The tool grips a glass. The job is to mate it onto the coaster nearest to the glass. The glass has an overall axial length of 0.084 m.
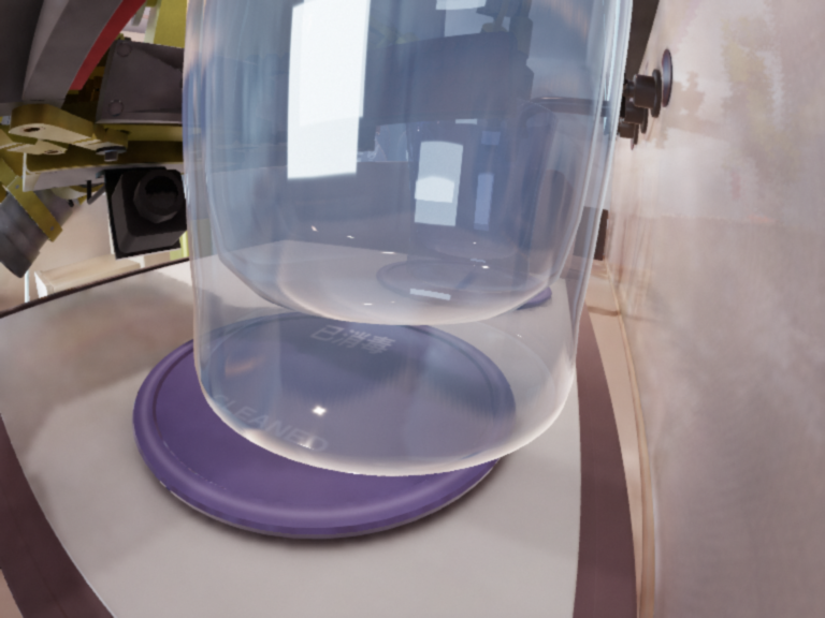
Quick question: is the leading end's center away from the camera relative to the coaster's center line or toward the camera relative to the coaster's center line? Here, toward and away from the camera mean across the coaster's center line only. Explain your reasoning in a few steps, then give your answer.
Leading end at (385, 355), coaster at (321, 376)
Gap along the axis ≈ 14.5 mm
Pushed straight on, it lands at (382, 422)
Its miss has a component of 46.0 px toward the camera
Scale that way ≈ 2.53 px/mm
Offset = 46.0 / 2.53 = 18.2 mm
=> toward
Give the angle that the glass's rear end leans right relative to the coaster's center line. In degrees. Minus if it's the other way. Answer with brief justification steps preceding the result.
Leading end at (385, 355)
50 mm back along its center line: (403, 56)
If it were straight, that would be at (402, 56)
The difference has a component of 1.3 px right
At about 6.4 px/mm, that's 1.3 / 6.4 = 0.2 mm
Its rear end leans asin(0.2 / 50) = 0° that way
=> 0
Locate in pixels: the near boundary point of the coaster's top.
(307, 536)
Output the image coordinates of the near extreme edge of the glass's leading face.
(414, 485)
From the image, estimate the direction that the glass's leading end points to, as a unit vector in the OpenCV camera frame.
[-0.07, 0.95, 0.32]
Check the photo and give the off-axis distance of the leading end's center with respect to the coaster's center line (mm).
22.3
